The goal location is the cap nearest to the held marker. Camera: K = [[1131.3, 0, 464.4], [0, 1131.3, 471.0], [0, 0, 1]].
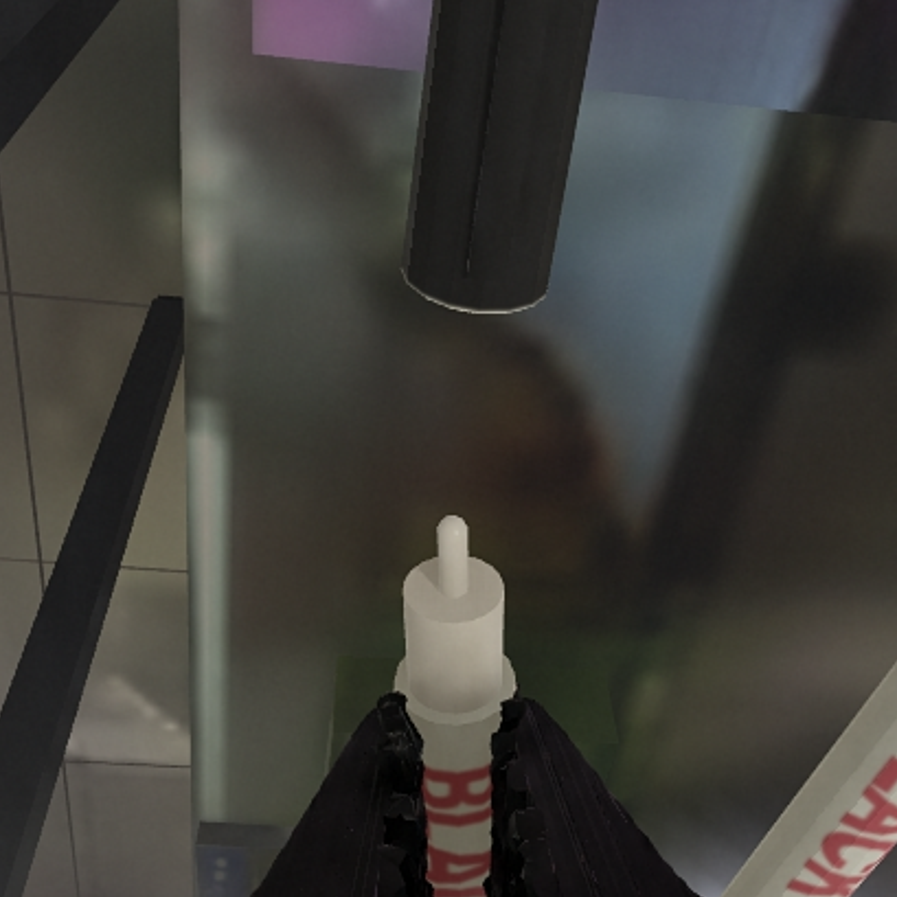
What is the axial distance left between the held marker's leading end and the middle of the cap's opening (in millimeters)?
14
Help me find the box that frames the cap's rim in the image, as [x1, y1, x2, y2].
[412, 251, 536, 311]
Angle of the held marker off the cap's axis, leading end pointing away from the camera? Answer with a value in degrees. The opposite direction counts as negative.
-1
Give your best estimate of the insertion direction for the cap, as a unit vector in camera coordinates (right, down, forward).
[0.13, -0.80, -0.59]
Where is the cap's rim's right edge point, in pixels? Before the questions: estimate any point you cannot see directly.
(537, 289)
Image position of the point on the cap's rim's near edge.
(470, 309)
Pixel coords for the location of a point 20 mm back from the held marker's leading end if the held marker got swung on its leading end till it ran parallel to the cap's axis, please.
(422, 710)
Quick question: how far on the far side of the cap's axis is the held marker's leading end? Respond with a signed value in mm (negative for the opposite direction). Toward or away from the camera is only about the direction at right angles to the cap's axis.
-9
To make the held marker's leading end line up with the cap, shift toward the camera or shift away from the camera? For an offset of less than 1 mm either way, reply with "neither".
away
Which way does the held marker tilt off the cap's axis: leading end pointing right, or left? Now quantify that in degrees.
8° left
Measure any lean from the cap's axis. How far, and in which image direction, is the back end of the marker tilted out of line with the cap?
8° to the right
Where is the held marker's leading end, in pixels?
(452, 518)
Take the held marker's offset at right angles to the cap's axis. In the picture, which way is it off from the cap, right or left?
right
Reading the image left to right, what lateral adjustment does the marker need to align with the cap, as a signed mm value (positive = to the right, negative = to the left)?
-1 mm
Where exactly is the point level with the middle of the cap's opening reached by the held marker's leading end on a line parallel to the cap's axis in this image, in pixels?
(478, 349)
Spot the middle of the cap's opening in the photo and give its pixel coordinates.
(474, 280)
